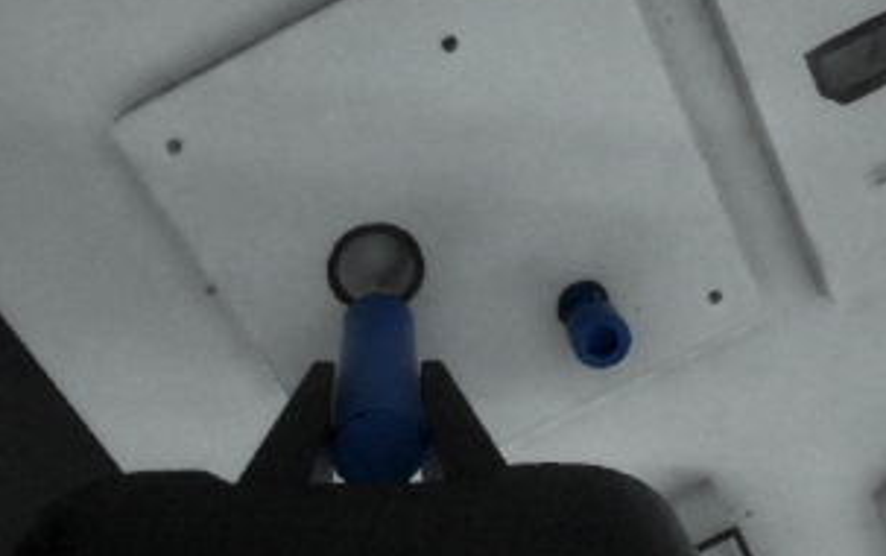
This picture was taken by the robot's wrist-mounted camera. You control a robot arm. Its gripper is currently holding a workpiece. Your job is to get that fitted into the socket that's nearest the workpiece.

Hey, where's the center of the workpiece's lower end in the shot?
(378, 325)
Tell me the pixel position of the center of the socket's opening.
(376, 269)
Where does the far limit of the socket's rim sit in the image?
(377, 305)
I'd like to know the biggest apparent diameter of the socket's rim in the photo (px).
77 px
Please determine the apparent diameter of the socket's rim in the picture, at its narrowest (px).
71 px
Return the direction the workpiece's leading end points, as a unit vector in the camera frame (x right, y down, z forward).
[-0.09, -0.30, 0.95]
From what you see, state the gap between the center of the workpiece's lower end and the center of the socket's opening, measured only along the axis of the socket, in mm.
7 mm
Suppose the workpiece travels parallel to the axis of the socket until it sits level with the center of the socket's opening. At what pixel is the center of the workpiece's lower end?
(377, 313)
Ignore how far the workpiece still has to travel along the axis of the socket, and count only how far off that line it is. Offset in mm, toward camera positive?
-11 mm
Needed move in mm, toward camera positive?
11 mm
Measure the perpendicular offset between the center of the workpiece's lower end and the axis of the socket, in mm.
11 mm
